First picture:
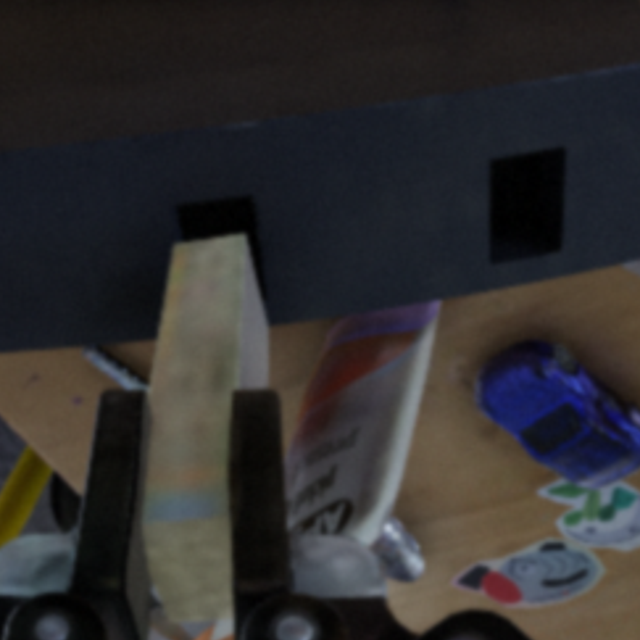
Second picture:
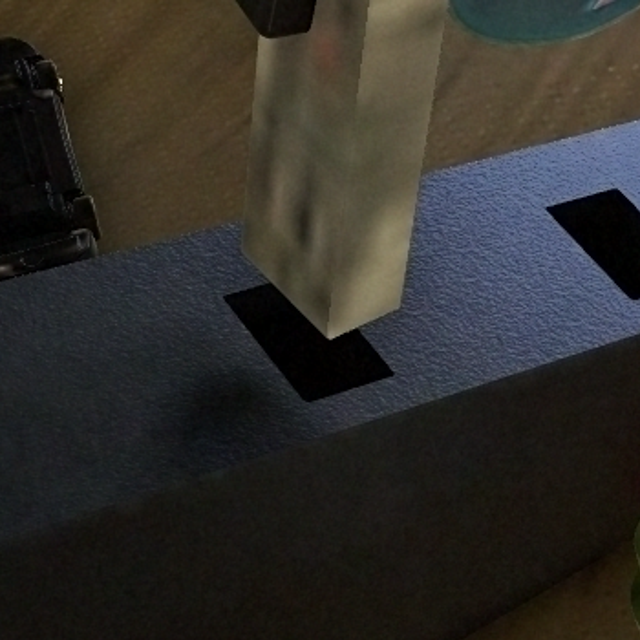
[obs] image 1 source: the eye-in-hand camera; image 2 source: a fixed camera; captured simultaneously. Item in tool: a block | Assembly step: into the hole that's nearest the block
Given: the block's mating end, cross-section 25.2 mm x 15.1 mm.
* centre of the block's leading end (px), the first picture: (222, 287)
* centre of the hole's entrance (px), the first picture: (219, 254)
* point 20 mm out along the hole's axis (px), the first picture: (223, 307)
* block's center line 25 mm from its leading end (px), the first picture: (215, 362)
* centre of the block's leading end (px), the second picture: (320, 280)
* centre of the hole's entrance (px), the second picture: (308, 335)
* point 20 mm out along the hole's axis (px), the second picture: (327, 245)
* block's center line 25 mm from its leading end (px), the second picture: (332, 163)
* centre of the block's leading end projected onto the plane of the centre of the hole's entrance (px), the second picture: (308, 335)
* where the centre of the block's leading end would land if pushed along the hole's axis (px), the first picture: (219, 255)
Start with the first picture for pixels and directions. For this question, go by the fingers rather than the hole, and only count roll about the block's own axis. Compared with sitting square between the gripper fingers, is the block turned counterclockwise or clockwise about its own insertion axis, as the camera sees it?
Counterclockwise
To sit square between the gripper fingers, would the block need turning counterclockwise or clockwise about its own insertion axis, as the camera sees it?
Clockwise
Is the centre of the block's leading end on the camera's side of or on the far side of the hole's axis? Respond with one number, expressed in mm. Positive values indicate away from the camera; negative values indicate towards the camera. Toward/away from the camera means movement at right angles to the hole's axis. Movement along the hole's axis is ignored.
0.1
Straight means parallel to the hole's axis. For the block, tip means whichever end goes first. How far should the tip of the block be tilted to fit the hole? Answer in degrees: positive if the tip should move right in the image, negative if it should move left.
-5°
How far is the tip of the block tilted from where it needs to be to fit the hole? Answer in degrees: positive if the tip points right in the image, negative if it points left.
+5°
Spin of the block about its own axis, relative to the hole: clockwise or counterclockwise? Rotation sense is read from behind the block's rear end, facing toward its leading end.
counterclockwise
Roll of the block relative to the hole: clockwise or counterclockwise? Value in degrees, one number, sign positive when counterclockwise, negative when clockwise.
5
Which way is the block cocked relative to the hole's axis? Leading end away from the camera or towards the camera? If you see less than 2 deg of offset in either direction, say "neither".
neither
